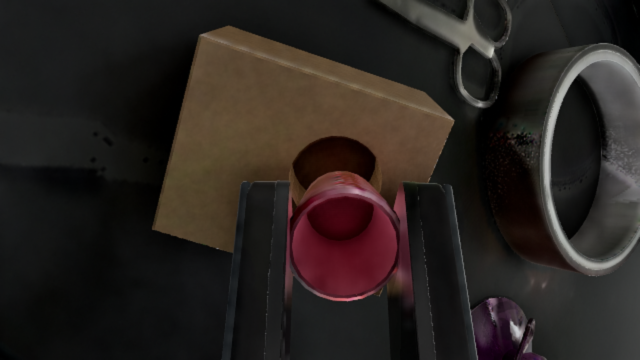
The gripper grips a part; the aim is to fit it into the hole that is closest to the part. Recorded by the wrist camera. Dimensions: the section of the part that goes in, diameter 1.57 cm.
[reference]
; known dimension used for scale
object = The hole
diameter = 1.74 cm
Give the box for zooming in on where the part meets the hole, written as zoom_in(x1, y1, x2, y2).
zoom_in(240, 70, 450, 280)
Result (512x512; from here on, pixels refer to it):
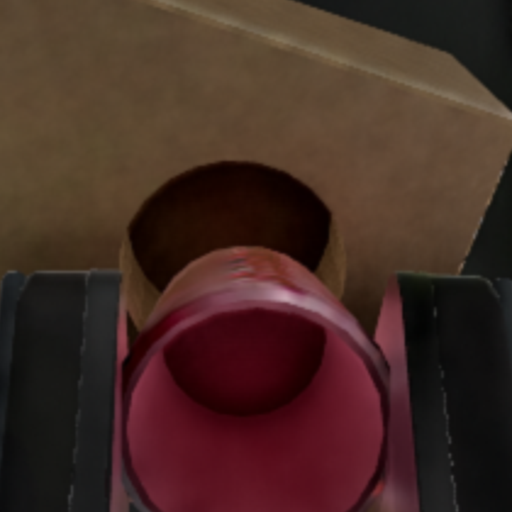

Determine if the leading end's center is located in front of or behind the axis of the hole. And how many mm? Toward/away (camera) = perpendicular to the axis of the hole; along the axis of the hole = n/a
Behind, 2.8 mm

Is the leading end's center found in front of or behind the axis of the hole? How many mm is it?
Behind, 2.8 mm

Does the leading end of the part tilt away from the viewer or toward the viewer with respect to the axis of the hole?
Away

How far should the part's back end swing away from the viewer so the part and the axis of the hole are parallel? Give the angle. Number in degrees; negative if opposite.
6

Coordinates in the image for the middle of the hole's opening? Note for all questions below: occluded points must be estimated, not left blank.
[232, 271]

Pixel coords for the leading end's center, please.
[243, 331]

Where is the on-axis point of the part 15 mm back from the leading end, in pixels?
[251, 400]

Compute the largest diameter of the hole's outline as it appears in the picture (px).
228 px

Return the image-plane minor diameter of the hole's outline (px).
214 px

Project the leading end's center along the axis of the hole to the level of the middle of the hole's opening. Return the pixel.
[241, 305]

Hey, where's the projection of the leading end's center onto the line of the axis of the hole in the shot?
[234, 296]
